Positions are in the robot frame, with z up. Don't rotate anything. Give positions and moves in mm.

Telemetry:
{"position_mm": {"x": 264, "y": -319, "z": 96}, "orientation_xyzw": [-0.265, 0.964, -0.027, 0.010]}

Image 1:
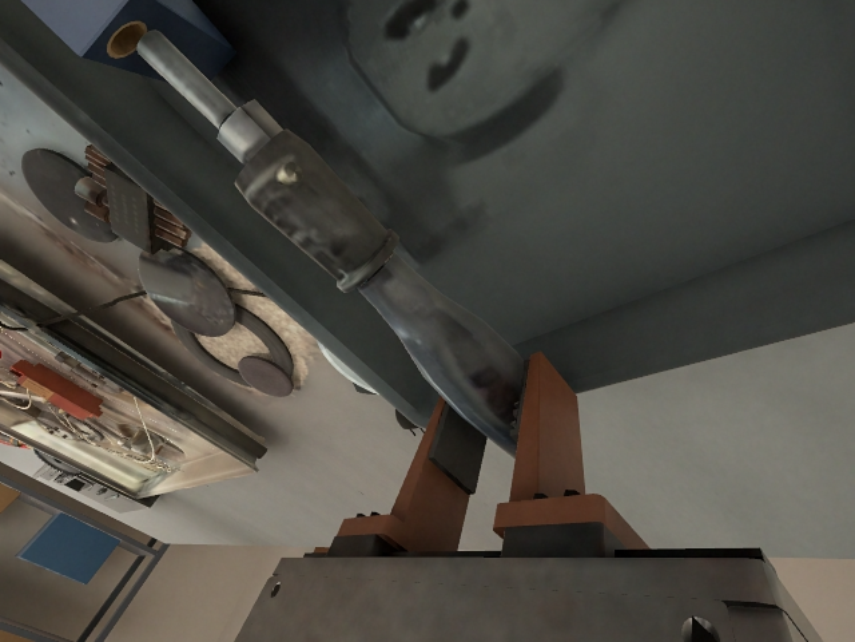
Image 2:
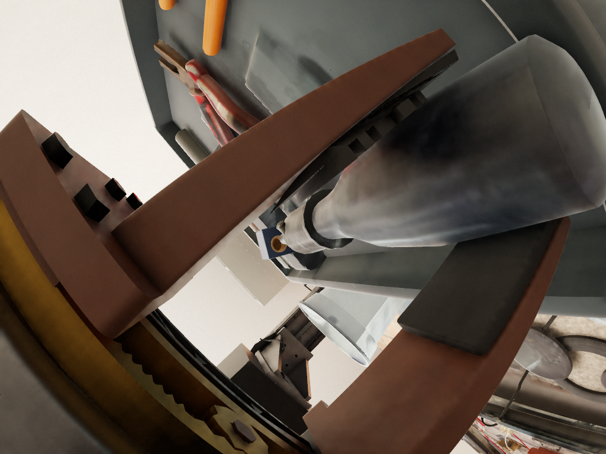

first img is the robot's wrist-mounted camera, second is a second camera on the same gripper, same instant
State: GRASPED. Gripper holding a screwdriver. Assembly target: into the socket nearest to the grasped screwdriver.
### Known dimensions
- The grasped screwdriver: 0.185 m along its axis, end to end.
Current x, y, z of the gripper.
{"x": 264, "y": -319, "z": 96}
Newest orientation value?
[-0.265, 0.964, -0.027, 0.010]
